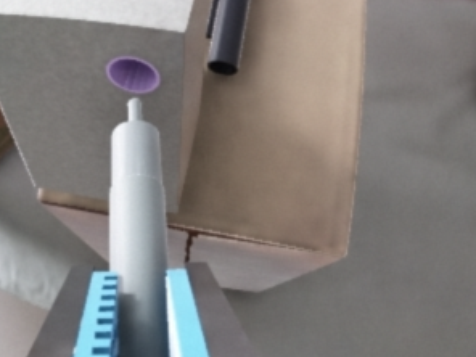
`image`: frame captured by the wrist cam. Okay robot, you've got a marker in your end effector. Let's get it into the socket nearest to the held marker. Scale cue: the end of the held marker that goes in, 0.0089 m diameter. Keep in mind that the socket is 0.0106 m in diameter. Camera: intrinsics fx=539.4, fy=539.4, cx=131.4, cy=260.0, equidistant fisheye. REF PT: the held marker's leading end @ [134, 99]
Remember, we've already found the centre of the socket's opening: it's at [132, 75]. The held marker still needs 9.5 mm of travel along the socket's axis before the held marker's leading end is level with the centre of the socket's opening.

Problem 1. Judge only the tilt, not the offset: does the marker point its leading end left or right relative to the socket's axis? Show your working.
Leading end at [134, 99]
50 mm back along its center line: [141, 341]
If it were straight, that would be at [65, 341]
The difference has a component of 70.2 px right
At about 6.23 px/mm, that's 70.2 / 6.23 = 11.3 mm
Its rear end leans asin(11.3 / 50) = 13° that way, so its leading end points left
So: left

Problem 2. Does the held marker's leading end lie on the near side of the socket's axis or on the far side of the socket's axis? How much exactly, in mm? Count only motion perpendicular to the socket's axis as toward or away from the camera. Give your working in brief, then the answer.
Leading end at [134, 99], socket at [132, 75]
Gap along the axis ≈ 9.5 mm
Pushed straight in, it lands at [145, 65]
Its miss has a component of 13.0 px to the near side
Scale that way ≈ 2.92 px/mm
Offset = 13.0 / 2.92 = 4.5 mm
So: 4.5 mm to the near side

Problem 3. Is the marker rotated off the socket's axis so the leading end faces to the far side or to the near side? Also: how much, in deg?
9 deg to the far side

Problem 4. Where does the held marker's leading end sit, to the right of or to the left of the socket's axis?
right

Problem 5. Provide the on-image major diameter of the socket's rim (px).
49

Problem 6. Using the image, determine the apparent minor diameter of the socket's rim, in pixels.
30

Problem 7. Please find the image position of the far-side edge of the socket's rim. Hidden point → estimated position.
[128, 89]

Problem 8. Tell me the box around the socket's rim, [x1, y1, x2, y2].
[109, 58, 156, 90]

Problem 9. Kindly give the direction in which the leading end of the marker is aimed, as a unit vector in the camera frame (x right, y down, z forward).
[-0.02, -0.90, 0.44]

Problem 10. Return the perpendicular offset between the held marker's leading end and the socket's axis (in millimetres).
4.8
